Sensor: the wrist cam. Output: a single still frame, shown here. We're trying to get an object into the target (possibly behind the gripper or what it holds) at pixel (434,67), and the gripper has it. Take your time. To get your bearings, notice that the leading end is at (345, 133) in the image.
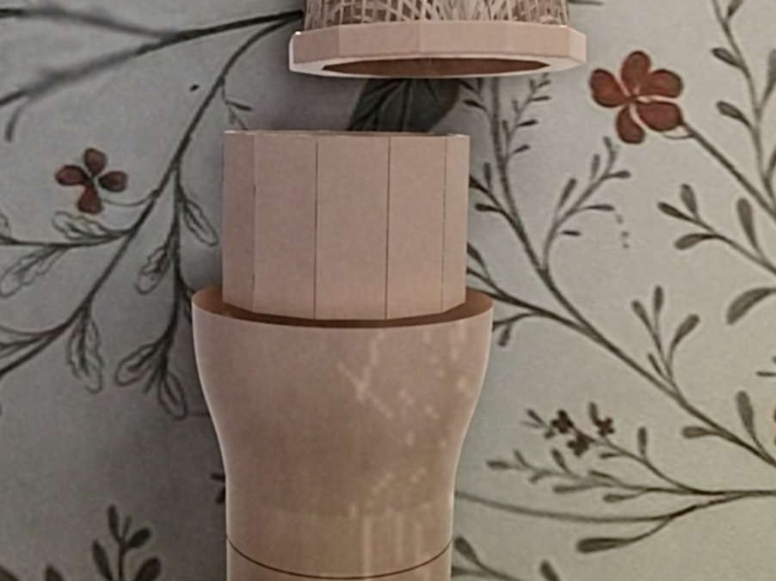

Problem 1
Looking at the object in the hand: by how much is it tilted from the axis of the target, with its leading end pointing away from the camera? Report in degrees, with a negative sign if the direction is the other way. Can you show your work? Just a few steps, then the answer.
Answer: If it were straight, the object would be seen about 89° from end-on
It's seen about 91° from end-on
Its tail end leans 91 - 89 = 2° farther from the camera, so its leading end points closer to the camera
=> -2
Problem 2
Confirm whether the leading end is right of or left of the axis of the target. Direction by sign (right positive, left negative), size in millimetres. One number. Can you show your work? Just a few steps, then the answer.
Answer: Leading end at (345, 133), target at (434, 67)
Gap along the axis ≈ 11.7 mm
Pushed straight in, it lands at (345, 54)
Its miss has a component of 88.8 px left
Scale that way ≈ 6.2 px/mm
Offset = 88.8 / 6.2 = 14.3 mm
=> -14.3
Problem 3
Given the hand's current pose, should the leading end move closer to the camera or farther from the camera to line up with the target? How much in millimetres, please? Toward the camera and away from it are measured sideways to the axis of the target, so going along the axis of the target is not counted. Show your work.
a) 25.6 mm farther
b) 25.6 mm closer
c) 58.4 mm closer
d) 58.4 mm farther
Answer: Leading end at (345, 133), target at (434, 67)
Gap along the axis ≈ 11.7 mm
Pushed straight in, it lands at (345, 54)
Its miss has a component of 13.8 px closer to the camera
Scale that way ≈ 0.54 px/mm
Offset = 13.8 / 0.54 = 25.6 mm
=> a
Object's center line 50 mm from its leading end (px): (340, 457)
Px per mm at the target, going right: 5.8
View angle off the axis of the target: 85°
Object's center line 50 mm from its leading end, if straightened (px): (347, 461)
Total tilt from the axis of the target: 2°
